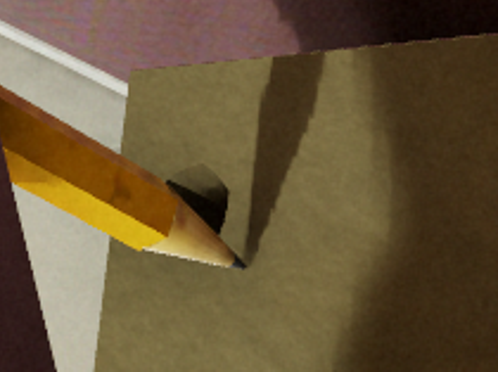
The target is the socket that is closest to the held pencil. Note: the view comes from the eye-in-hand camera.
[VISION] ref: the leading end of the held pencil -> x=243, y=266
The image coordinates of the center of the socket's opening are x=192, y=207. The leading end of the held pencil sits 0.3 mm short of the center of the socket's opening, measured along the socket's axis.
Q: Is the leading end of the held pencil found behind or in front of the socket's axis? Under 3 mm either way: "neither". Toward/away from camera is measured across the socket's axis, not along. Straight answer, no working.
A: In front

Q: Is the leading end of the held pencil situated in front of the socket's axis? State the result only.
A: Yes

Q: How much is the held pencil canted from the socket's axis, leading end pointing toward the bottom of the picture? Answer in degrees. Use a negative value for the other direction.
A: 4

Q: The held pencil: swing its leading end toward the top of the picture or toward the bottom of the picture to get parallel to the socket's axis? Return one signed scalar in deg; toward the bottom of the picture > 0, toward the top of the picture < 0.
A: -4

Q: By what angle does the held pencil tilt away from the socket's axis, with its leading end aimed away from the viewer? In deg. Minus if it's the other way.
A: -5

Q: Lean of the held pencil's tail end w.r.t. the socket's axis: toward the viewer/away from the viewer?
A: Away

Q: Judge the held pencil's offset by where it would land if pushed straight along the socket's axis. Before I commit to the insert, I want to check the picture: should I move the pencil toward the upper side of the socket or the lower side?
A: Move it toward the upper side in the picture.

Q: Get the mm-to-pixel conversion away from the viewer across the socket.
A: 6.7

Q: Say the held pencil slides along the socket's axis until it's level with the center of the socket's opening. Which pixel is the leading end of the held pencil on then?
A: x=245, y=267
